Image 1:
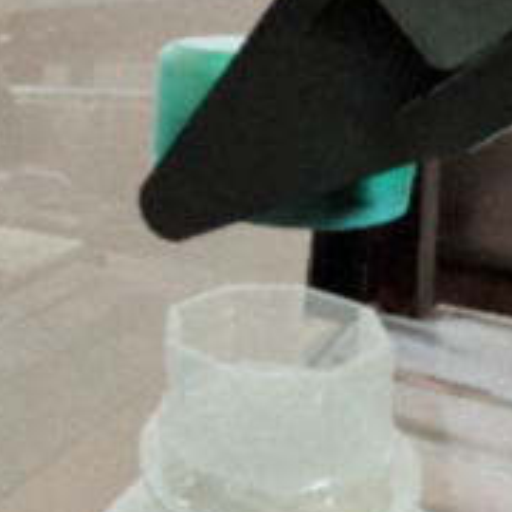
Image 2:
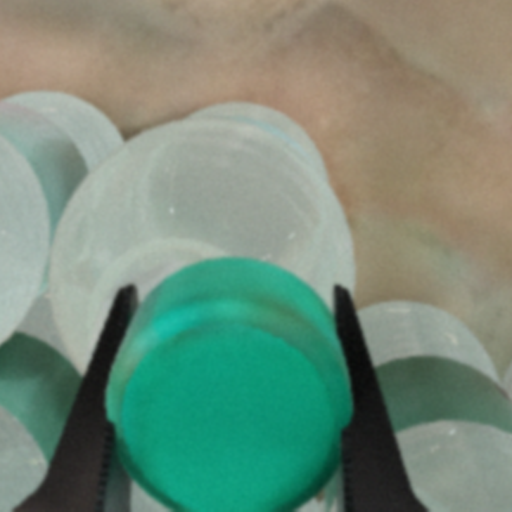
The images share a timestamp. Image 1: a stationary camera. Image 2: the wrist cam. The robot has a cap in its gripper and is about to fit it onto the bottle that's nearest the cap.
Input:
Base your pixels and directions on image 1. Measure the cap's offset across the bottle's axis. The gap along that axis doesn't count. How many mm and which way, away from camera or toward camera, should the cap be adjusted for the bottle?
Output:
12.2 mm toward the camera.
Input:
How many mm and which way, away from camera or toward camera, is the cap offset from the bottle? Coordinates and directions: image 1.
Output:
12.2 mm away from the camera.
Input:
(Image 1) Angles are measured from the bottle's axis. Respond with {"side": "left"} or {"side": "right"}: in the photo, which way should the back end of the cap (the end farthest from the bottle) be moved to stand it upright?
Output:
{"side": "left"}
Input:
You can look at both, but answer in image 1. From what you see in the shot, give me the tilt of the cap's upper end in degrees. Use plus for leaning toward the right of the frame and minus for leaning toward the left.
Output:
7°
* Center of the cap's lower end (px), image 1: [272, 188]
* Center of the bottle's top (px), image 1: [271, 324]
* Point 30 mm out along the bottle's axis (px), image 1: [269, 57]
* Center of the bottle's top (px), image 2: [164, 357]
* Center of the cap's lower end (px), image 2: [234, 360]
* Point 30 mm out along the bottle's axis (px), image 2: [132, 431]
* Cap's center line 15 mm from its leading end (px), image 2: [227, 412]
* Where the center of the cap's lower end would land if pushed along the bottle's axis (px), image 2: [239, 334]
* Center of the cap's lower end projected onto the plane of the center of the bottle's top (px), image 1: [273, 284]
